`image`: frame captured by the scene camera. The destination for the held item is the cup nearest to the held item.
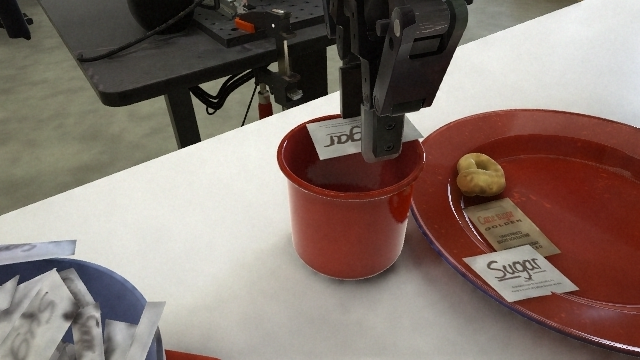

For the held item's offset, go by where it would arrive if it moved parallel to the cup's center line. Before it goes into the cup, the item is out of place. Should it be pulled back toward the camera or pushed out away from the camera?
Pushed out
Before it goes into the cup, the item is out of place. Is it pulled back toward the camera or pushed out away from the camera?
Pulled back
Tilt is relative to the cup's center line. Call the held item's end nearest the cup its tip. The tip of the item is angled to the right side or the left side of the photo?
It is angled to the right side.
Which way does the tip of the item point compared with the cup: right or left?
Right
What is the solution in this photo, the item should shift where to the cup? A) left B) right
A
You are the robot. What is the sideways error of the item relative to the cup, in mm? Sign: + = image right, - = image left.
+4.5 mm
